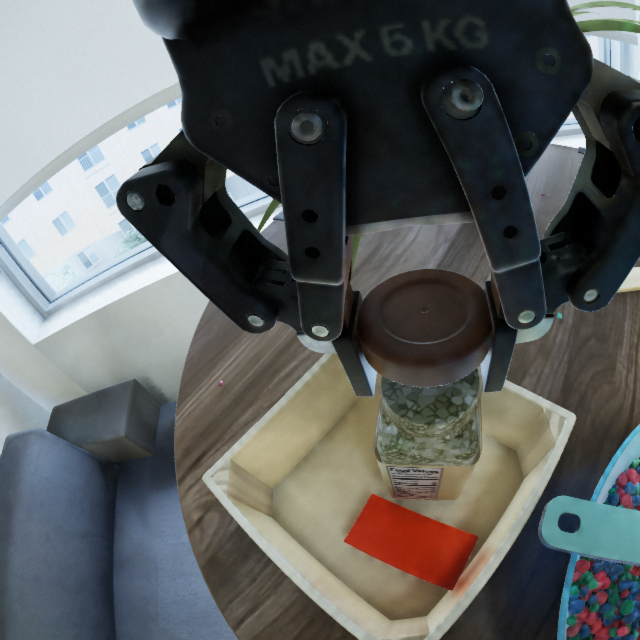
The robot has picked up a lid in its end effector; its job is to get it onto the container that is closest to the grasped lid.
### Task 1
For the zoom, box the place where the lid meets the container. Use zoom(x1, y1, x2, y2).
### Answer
zoom(280, 230, 520, 470)
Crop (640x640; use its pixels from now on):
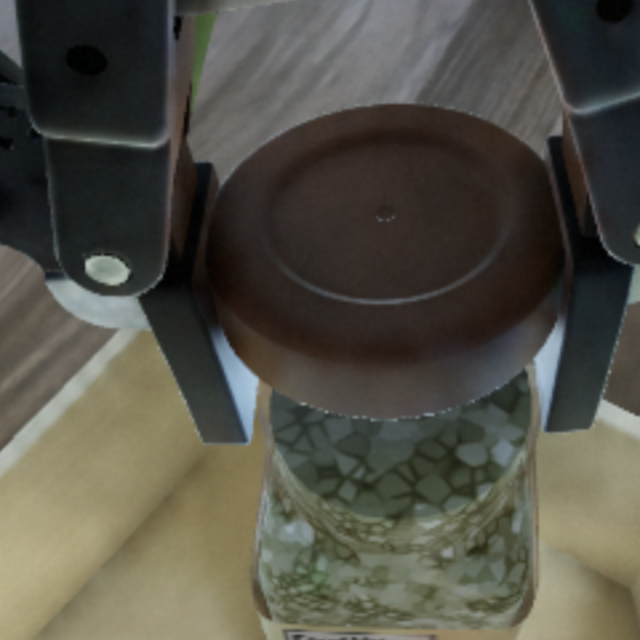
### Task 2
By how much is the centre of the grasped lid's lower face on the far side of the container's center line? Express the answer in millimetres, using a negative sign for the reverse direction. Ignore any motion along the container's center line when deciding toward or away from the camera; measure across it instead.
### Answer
12.3
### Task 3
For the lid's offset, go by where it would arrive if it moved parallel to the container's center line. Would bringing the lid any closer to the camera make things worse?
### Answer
No
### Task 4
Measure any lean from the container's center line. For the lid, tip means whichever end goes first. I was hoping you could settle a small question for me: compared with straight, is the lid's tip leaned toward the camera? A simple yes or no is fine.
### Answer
Yes
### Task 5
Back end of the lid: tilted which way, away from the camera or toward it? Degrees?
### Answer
Away from the camera, 4°
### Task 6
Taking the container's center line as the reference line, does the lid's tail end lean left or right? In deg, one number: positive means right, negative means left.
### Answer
0
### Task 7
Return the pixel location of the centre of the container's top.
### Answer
(401, 393)
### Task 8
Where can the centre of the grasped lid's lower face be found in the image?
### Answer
(389, 275)
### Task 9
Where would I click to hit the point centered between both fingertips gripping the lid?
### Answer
(398, 391)
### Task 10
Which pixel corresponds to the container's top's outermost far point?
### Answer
(398, 279)
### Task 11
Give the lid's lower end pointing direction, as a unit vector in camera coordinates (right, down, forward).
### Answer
[0.26, 0.71, 0.65]
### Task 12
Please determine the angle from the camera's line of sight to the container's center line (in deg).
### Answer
32
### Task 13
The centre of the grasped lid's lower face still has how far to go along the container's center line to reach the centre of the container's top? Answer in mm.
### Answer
8.4 mm
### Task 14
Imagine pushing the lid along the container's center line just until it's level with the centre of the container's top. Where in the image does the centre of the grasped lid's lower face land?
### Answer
(390, 315)
